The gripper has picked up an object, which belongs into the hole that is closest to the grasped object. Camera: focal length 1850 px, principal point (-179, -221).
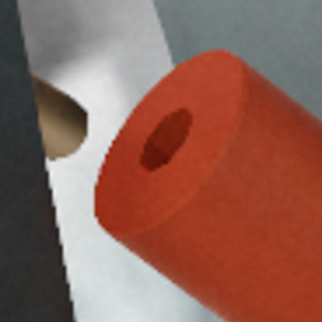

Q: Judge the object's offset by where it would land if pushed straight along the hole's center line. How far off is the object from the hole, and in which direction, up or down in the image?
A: 5 mm down
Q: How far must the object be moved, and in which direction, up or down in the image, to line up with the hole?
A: 5 mm up
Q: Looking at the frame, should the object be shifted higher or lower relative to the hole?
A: Higher
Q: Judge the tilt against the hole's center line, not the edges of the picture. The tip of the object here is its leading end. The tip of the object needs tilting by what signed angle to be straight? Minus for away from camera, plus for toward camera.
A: +17°
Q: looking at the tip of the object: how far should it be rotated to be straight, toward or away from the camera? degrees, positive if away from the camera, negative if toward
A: -17°
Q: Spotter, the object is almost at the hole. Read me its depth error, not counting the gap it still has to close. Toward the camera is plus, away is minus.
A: -4 mm
